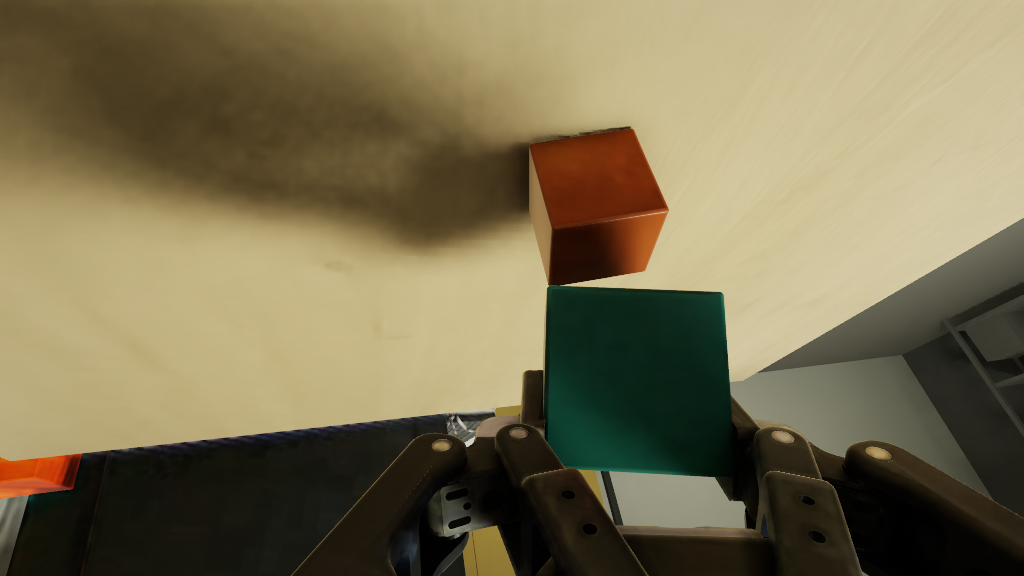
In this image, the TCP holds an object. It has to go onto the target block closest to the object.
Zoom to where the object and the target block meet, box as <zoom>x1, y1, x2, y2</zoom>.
<zoom>390, 70, 840, 520</zoom>
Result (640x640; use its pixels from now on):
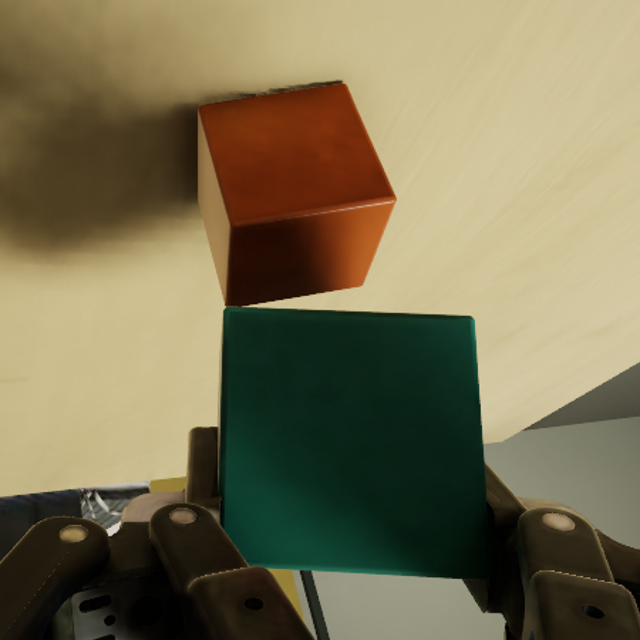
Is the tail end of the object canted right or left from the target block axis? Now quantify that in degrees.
left, 17°
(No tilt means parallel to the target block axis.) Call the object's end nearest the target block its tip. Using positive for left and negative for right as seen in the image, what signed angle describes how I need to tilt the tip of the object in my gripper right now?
17°
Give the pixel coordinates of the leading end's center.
(328, 334)
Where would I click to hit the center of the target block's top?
(304, 260)
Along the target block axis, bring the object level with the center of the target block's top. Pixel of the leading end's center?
(304, 260)
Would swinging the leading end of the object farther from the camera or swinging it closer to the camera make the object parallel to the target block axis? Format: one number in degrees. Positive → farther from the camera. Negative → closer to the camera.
11
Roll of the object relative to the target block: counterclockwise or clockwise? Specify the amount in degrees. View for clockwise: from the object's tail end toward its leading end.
counterclockwise, 2°
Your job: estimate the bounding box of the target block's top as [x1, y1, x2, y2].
[224, 198, 402, 312]
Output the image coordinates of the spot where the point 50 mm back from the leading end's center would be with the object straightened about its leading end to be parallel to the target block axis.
(400, 552)
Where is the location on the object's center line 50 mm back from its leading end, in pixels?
(329, 558)
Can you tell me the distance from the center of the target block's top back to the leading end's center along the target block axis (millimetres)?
21 mm
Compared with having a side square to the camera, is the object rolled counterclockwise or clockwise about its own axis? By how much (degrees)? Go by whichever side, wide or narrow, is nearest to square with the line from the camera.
clockwise, 10°
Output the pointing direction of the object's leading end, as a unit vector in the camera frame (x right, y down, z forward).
[0.05, -0.97, 0.24]
